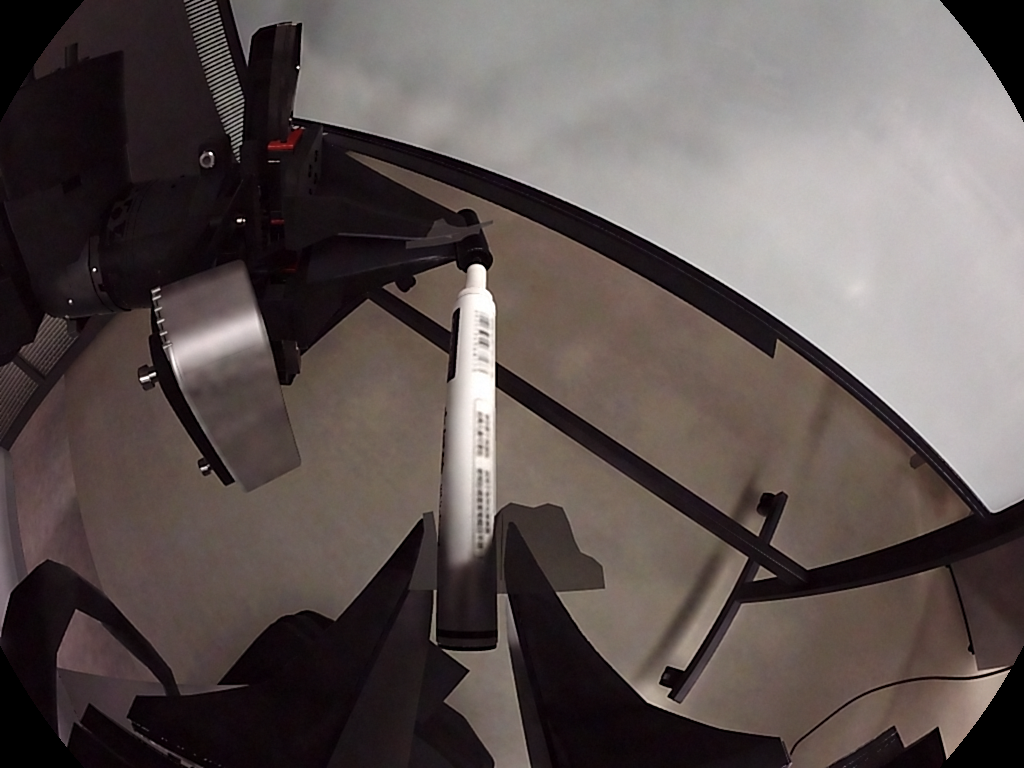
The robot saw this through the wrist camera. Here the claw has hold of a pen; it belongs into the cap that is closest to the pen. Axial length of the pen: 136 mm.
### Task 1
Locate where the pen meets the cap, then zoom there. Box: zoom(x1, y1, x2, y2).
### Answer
zoom(420, 210, 530, 320)
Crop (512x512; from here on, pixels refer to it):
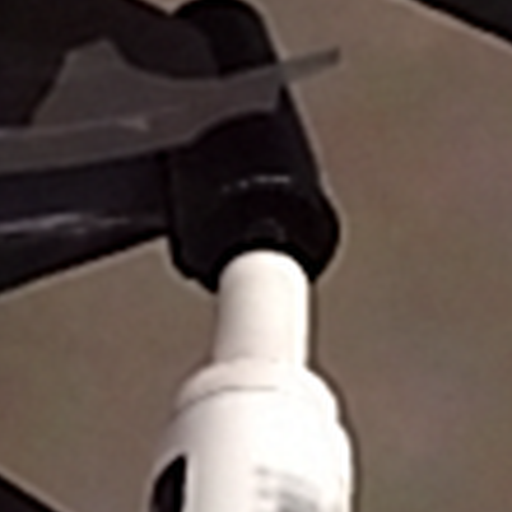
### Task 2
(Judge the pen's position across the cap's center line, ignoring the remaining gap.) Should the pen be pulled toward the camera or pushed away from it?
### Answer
pushed
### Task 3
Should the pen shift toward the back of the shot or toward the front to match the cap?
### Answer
Toward the back
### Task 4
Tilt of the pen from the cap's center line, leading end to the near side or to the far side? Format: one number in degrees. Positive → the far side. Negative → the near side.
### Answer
-3
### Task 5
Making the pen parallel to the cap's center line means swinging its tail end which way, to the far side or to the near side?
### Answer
Near side
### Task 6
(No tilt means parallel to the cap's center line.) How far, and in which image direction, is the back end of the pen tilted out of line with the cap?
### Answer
11° to the left
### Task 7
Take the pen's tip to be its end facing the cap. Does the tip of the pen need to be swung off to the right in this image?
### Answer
No.
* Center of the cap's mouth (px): (261,242)
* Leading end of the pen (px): (266,223)
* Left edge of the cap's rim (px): (197,258)
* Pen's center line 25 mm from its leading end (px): (254,435)
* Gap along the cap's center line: 3 mm
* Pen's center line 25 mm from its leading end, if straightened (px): (313,411)
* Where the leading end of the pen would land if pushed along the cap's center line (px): (260,203)
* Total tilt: 12°
